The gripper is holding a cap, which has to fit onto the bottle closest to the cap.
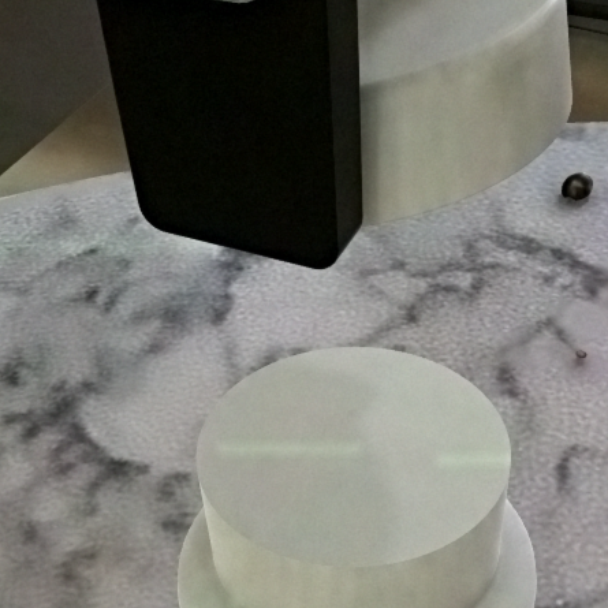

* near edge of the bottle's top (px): (356, 567)
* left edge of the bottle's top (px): (195, 448)
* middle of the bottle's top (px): (355, 445)
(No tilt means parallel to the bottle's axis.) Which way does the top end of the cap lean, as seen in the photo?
Left
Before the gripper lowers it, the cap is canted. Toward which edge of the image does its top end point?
Left
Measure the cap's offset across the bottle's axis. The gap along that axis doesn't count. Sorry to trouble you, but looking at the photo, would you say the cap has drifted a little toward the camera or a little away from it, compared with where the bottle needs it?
away
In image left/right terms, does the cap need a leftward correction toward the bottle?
Yes
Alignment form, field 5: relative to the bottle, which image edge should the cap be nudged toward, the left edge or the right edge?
Left edge
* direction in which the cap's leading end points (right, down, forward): [0.15, 0.69, 0.71]
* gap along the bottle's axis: 3.47 cm
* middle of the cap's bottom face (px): (365, 127)
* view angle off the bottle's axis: 46 deg
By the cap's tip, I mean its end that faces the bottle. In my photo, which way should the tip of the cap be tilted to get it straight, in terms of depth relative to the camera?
Away from the camera
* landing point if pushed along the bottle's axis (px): (369, 364)
